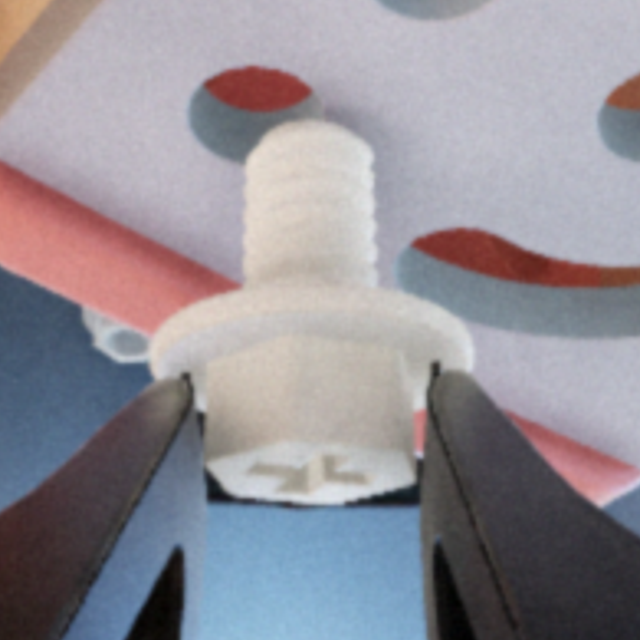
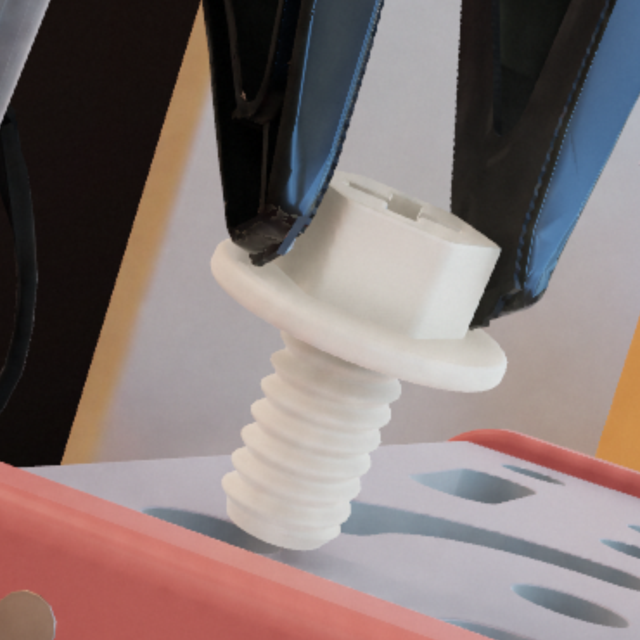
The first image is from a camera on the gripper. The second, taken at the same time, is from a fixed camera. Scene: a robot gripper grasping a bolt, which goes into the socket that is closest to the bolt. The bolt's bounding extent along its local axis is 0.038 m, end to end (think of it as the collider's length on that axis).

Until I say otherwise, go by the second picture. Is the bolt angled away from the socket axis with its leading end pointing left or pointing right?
Left
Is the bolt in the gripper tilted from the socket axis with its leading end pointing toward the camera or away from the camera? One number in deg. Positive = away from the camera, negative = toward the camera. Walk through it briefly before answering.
If it were straight, the bolt would be seen about 79° from end-on
It's seen about 68° from end-on
Its rear end leans 79 - 68 = 11° toward the camera, so its leading end points away from the camera
Answer: +11
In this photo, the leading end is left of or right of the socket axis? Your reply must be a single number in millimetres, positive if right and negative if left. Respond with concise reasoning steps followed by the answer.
Leading end at [277, 524], socket at [211, 530]
Gap along the axis ≈ 2.6 mm
Pushed straight in, it lands at [270, 546]
Its miss has a component of 61.3 px right
Scale that way ≈ 9.16 px/mm
Offset = 61.3 / 9.16 = 6.7 mm
Answer: +6.7
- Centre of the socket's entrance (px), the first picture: [255, 118]
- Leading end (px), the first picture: [312, 146]
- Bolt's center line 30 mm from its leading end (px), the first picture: [315, 397]
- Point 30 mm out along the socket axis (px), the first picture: [245, 334]
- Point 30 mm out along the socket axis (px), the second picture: [292, 270]
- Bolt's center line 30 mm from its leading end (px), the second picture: [378, 279]
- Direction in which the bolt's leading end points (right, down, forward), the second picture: [-0.40, 0.89, 0.24]
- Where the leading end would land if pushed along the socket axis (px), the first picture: [312, 129]
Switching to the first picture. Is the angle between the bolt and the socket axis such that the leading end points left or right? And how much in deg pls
Left, 1°
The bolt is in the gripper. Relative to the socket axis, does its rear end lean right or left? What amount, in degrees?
Right, 1°
